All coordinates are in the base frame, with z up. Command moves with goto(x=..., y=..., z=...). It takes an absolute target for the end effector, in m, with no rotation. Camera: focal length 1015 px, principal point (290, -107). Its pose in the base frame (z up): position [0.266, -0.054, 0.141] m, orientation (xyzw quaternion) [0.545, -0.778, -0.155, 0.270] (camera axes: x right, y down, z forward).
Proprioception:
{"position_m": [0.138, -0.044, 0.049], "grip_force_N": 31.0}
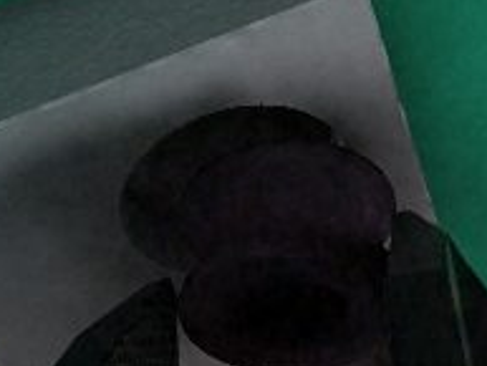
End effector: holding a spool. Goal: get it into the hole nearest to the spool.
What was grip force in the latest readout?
31.0 N
